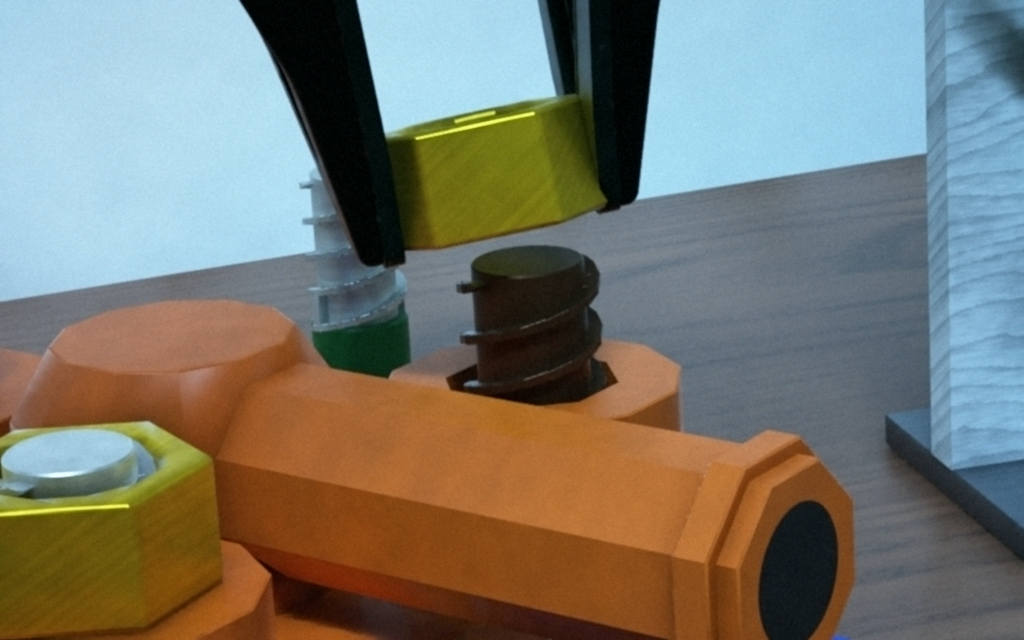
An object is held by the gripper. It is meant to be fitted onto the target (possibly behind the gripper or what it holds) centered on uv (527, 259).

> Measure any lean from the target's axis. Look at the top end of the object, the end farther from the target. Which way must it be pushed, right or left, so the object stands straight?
Right
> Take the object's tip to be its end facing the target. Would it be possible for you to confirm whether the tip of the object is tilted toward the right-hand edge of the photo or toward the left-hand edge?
It is tilted toward the right-hand edge.
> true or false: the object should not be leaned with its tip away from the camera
false
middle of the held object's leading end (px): x=497, y=228
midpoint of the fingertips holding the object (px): x=494, y=224
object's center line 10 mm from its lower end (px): x=483, y=158
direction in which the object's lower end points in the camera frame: [0.21, 0.97, 0.12]
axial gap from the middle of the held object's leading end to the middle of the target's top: 5 mm
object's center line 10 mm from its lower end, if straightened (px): x=493, y=158
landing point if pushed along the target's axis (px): x=499, y=260
